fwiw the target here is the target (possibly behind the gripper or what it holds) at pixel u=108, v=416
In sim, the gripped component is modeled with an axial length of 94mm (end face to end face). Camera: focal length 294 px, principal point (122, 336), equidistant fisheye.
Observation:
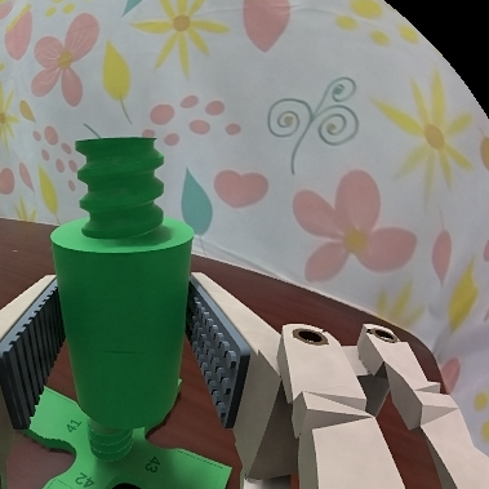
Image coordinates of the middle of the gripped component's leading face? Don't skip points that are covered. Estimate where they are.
(126, 388)

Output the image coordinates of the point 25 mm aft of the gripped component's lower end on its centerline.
(125, 341)

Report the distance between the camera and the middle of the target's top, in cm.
14.4 cm

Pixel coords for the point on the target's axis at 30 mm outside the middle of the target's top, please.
(104, 373)

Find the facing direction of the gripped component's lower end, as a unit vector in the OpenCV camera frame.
[0.03, 0.80, 0.60]

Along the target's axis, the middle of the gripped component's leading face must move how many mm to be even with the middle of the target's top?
22.9 mm

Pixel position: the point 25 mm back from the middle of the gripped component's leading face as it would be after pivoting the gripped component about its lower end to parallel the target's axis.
(126, 343)

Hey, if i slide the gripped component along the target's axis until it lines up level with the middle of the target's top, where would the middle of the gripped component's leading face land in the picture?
(126, 420)

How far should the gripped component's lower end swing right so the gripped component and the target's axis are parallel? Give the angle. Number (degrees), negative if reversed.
-1

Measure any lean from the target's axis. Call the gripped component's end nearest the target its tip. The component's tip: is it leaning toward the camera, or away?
toward

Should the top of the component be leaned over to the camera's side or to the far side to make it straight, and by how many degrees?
To the camera's side, 2 degrees.

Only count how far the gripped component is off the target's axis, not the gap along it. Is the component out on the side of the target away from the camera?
No
